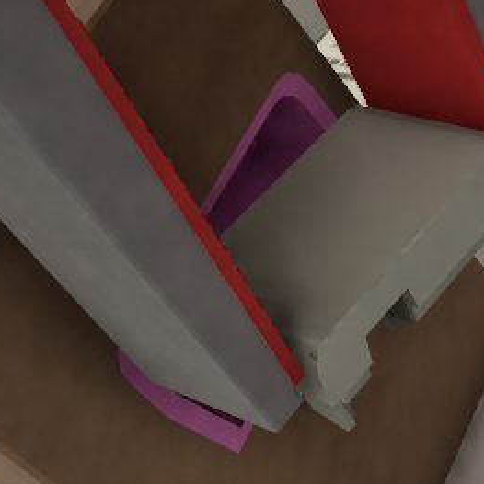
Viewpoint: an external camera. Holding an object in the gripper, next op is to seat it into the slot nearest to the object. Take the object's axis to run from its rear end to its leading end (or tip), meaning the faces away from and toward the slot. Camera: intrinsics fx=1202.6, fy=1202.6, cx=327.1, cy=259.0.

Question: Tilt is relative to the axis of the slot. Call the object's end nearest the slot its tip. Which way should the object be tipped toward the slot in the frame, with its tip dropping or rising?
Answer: dropping
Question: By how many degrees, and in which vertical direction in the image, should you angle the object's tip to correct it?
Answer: 15° down
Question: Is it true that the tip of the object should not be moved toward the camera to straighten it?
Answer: Yes
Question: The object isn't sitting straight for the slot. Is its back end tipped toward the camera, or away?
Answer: Away
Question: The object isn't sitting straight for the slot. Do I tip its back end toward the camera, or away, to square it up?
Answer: Toward
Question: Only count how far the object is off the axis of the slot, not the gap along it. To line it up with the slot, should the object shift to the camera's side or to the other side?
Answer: the other side
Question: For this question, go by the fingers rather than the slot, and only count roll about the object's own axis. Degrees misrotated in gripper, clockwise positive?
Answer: +3°
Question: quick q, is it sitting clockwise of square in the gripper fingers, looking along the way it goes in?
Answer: yes
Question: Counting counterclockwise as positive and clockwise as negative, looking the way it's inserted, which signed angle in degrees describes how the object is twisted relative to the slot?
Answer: -10°
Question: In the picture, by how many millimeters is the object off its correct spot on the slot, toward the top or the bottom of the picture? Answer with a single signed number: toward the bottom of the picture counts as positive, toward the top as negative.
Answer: -2.6 mm
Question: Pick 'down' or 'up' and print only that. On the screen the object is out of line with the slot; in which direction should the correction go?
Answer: down
